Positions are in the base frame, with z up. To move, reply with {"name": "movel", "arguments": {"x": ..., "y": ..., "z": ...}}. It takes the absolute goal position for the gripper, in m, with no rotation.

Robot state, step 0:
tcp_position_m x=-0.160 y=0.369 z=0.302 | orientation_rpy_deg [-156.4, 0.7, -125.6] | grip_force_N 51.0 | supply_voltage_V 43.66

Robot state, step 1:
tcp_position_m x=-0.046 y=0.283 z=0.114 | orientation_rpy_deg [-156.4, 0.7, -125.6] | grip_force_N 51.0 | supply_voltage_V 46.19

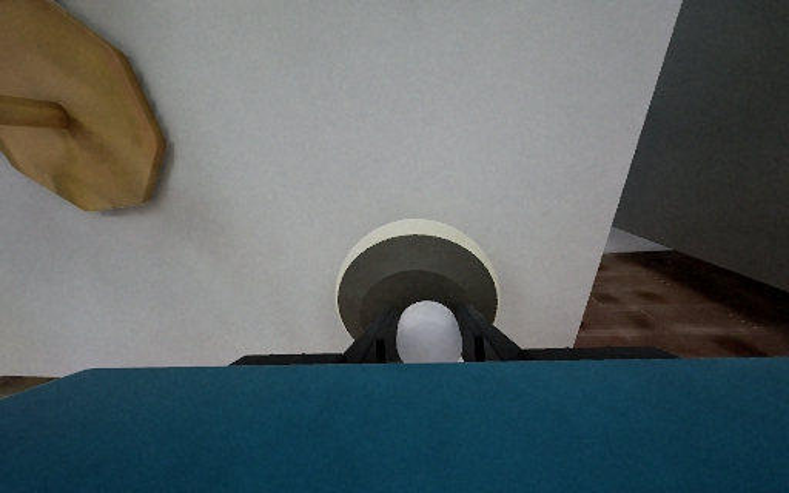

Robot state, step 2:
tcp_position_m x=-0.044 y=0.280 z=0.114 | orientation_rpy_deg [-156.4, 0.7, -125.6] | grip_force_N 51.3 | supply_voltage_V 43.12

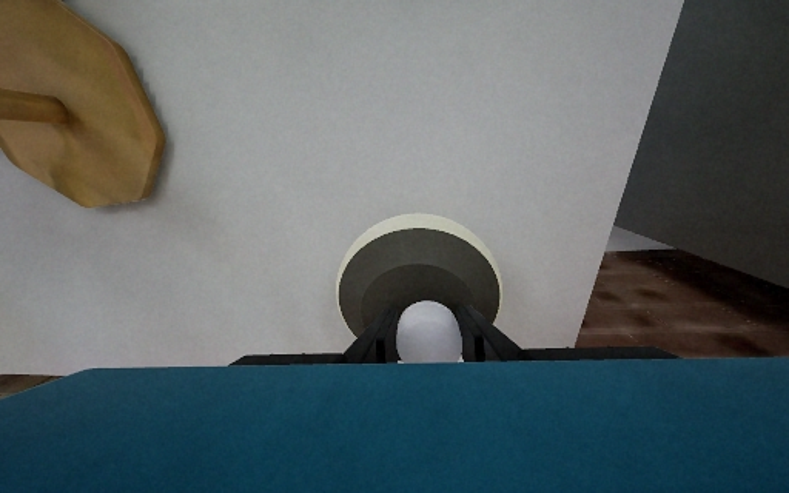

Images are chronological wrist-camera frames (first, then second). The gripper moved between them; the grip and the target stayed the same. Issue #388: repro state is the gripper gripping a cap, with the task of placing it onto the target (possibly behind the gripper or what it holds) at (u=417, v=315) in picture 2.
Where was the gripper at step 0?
x=-0.160 y=0.369 z=0.302
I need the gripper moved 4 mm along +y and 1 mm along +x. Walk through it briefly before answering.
Now at x=-0.044 y=0.280 z=0.114
Move by x=0.001 y=0.004 z=0.000
x: -0.044 + 0.001 = -0.043
y: 0.280 + 0.004 = 0.284
z: 0.114 + 0.000 = 0.114
=> {"name": "movel", "arguments": {"x": -0.043, "y": 0.284, "z": 0.114}}
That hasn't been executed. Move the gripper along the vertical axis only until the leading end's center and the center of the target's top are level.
{"name": "movel", "arguments": {"x": -0.044, "y": 0.280, "z": 0.098}}
